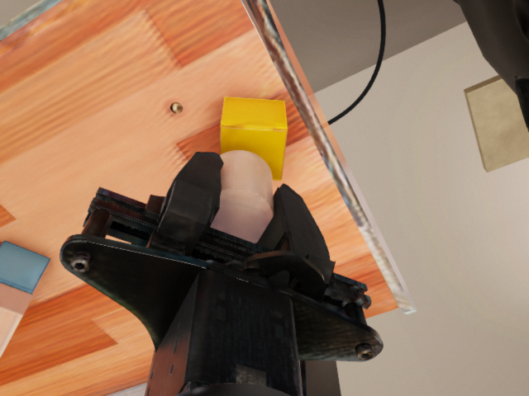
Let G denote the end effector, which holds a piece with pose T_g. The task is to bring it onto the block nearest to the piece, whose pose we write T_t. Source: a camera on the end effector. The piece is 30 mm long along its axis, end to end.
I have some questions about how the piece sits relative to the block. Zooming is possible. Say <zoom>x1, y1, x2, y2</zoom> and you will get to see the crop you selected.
<zoom>150, 90, 320, 260</zoom>
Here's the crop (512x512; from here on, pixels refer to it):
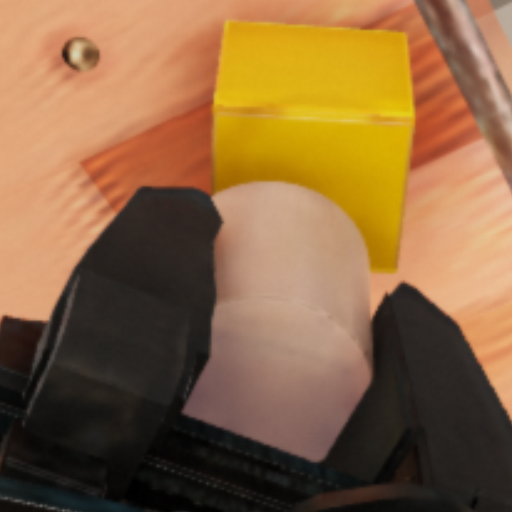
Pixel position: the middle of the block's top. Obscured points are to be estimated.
(308, 195)
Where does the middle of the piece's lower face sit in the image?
(270, 266)
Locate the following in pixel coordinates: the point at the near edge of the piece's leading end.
(274, 179)
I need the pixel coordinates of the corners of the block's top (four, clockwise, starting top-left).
(211, 104), (416, 117), (398, 278), (208, 266)
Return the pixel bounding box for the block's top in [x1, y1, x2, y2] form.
[208, 104, 416, 278]
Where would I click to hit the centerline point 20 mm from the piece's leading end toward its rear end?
(265, 345)
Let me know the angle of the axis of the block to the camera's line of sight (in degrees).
31
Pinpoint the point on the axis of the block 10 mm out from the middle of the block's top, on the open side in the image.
(307, 231)
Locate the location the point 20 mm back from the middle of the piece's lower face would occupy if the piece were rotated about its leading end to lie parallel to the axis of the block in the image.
(264, 348)
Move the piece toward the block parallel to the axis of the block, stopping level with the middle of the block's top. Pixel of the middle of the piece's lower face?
(272, 237)
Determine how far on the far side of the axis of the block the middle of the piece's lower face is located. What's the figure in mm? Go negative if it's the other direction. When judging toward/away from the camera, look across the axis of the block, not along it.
+8
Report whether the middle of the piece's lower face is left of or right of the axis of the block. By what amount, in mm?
5 mm left
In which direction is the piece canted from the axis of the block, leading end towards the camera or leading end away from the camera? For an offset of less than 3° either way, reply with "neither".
neither
